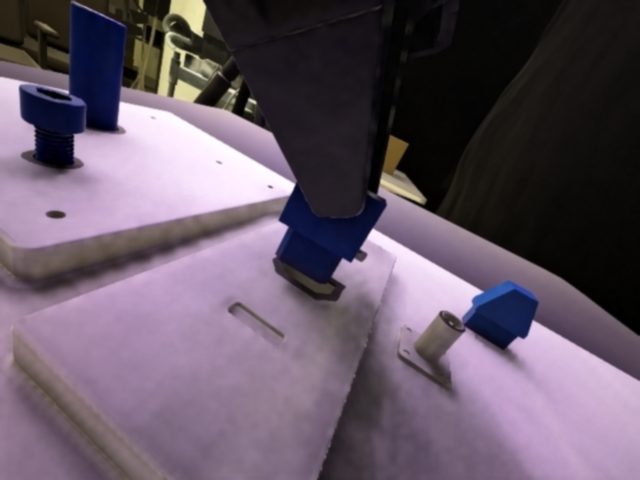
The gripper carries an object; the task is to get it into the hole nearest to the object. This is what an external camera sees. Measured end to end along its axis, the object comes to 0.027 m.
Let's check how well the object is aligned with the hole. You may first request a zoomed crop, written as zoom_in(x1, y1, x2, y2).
zoom_in(190, 160, 370, 340)
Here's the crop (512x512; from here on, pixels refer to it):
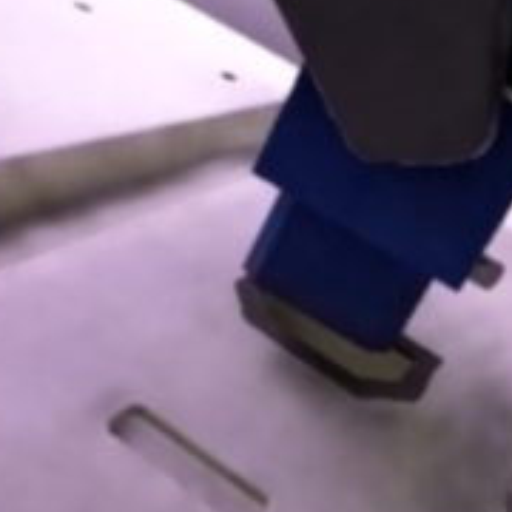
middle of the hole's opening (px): (334, 330)
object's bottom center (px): (320, 303)
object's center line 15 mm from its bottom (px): (391, 174)
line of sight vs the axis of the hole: 58.1°
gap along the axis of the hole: 6.1 mm
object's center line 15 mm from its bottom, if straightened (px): (383, 174)
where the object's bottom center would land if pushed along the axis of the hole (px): (298, 349)
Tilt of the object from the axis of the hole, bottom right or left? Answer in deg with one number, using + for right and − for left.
-2.6
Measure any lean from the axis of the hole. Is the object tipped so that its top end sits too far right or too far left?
right
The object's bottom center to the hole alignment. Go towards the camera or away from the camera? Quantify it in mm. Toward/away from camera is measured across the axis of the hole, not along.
away, 6.4 mm
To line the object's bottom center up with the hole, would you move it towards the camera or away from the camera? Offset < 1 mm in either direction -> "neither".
away
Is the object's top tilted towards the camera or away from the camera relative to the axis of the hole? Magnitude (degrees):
away, 4.5°
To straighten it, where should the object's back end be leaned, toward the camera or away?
It should be leaned toward the camera.
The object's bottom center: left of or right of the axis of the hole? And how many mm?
left, 2.5 mm
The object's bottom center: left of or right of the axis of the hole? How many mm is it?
left, 2.5 mm
